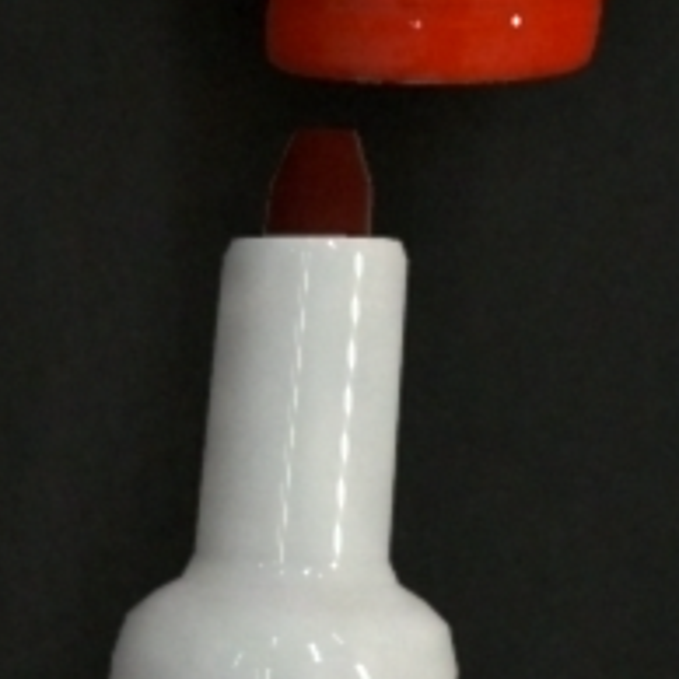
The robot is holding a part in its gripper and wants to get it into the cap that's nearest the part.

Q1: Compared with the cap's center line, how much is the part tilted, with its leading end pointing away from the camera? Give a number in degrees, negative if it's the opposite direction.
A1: +13

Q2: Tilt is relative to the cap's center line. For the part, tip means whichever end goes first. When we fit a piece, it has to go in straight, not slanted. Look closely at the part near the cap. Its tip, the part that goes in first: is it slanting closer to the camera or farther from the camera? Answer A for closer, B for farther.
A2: B

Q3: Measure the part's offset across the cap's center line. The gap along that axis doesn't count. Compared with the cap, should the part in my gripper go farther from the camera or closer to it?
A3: It should go farther from the camera.

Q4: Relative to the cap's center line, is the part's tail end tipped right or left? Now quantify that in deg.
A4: right, 1°

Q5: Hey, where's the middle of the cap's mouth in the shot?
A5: [426, 64]

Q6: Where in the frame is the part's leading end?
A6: [324, 130]

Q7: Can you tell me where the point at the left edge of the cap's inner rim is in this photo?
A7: [285, 63]

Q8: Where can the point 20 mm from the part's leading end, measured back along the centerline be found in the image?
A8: [291, 552]

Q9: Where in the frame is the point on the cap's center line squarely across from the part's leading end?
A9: [421, 114]

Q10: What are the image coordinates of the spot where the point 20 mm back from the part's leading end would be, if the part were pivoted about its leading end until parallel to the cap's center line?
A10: [290, 538]

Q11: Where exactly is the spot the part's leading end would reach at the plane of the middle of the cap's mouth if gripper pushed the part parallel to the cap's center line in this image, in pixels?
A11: [329, 79]
